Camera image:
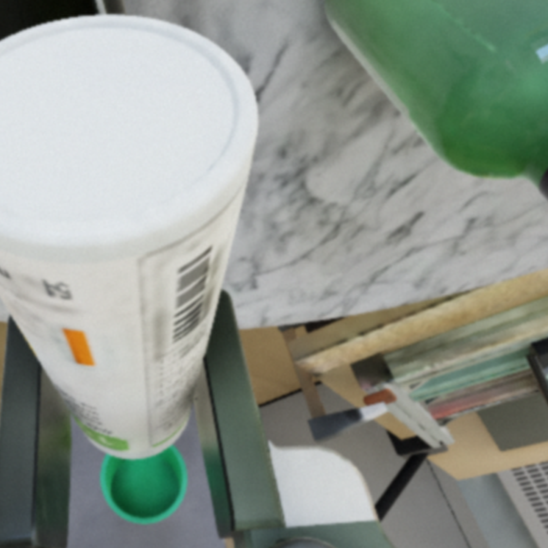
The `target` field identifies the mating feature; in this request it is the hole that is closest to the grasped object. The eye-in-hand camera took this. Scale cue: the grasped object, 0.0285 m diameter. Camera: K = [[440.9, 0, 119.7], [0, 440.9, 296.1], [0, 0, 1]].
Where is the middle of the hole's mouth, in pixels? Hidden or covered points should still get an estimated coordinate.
(143, 475)
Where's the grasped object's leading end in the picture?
(132, 398)
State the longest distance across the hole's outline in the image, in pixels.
81 px
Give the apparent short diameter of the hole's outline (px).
77 px
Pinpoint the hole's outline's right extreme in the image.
(182, 474)
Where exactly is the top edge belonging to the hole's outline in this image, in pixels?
(142, 437)
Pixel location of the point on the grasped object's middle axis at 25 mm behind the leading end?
(126, 360)
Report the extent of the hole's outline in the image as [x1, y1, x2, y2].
[105, 437, 182, 517]
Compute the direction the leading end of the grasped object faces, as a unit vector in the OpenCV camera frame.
[0.07, 0.49, 0.87]
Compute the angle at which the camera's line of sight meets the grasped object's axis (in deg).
17°
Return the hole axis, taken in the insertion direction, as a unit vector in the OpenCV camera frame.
[0.07, 0.57, 0.82]
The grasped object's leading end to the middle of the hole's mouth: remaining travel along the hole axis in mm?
Can't tell exactly when looking along the axis: roughly 67 to 87 mm. A side view would settle it.
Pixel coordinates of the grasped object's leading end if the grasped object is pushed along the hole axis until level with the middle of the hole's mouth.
(142, 476)
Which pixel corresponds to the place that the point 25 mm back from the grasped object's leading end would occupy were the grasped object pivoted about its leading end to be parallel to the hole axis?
(126, 349)
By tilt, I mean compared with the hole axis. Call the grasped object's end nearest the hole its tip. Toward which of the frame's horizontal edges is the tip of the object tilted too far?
Toward the top edge
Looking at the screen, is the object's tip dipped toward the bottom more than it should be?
No
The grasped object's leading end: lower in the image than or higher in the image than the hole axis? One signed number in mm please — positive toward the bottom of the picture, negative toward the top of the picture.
0.4
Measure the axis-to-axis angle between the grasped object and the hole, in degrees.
5°
